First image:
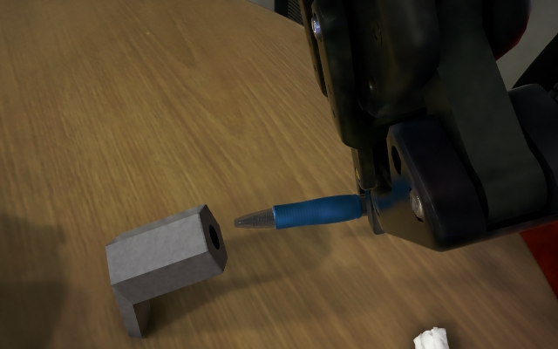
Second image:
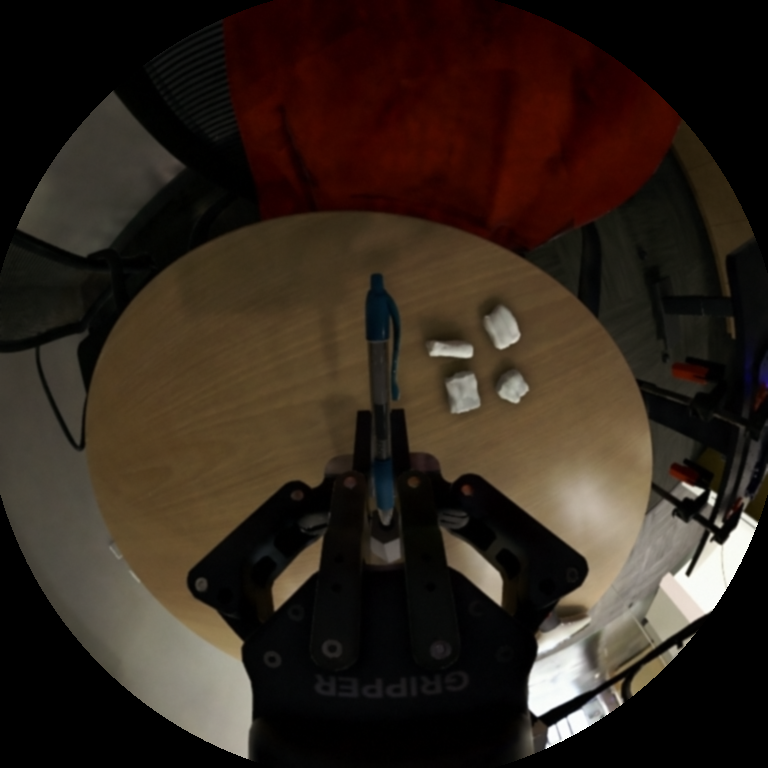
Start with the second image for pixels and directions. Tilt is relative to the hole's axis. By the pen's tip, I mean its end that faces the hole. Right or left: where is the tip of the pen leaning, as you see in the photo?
left
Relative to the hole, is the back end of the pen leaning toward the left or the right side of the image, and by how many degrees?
Toward the right side, 6 degrees
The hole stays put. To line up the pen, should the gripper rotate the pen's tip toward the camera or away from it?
Rotate the tip 14° away from the camera.
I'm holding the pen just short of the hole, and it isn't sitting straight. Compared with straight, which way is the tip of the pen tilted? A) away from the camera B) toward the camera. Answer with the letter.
B
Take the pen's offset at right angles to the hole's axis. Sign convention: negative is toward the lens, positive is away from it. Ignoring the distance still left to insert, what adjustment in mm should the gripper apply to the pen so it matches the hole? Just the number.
4.9
